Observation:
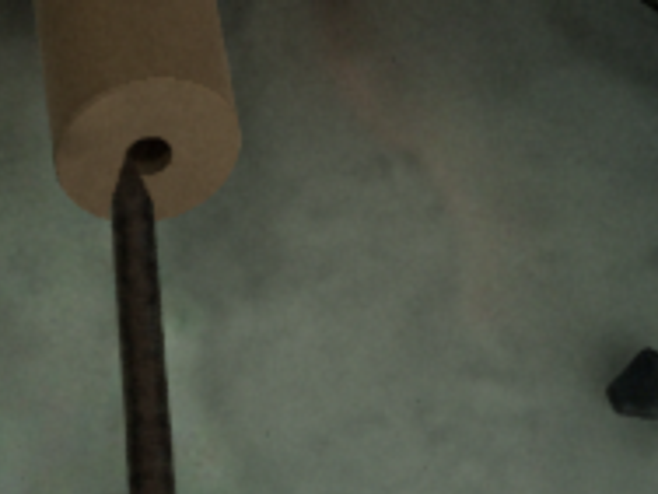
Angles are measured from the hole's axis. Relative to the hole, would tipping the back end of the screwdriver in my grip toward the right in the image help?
Yes
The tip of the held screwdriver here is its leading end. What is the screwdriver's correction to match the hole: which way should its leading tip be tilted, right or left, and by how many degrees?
Left, 3 degrees
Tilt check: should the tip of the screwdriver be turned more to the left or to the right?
left
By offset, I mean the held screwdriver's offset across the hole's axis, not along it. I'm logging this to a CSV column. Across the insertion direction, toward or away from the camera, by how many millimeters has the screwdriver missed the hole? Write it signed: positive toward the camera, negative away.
4.7
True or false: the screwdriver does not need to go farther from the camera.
False
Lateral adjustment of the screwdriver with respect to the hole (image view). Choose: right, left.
Right
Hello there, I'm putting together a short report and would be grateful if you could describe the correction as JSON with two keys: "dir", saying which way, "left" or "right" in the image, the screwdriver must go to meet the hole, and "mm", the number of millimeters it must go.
{"dir": "right", "mm": 2.3}
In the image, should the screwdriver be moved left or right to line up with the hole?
Right
